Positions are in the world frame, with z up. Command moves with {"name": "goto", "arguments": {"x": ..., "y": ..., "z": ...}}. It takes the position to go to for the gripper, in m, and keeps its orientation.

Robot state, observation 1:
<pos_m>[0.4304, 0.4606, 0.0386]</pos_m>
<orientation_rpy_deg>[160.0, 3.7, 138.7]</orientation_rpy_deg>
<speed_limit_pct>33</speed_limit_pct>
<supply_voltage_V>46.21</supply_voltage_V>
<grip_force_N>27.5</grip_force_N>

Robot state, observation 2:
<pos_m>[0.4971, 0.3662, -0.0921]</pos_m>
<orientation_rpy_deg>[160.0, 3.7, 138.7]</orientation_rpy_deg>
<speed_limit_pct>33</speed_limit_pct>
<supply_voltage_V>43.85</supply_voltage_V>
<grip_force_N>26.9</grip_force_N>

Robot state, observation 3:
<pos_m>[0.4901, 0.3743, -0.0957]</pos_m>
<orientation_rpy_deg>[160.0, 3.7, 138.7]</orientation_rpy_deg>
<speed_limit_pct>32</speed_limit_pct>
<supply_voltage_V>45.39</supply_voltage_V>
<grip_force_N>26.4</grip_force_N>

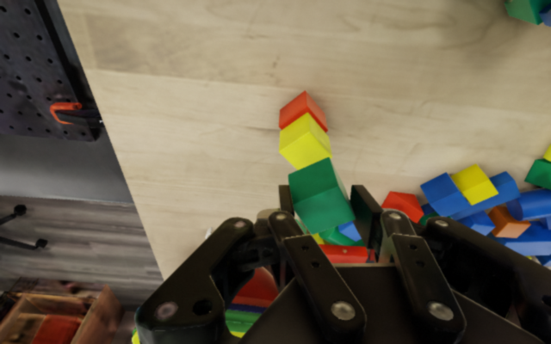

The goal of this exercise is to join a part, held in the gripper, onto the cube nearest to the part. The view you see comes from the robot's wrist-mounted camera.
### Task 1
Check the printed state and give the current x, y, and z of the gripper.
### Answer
[0.4901, 0.3743, -0.0957]
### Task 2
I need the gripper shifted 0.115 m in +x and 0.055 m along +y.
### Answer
{"name": "goto", "arguments": {"x": 0.6051, "y": 0.4293, "z": -0.0957}}
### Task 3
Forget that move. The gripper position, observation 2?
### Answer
[0.4971, 0.3662, -0.0921]
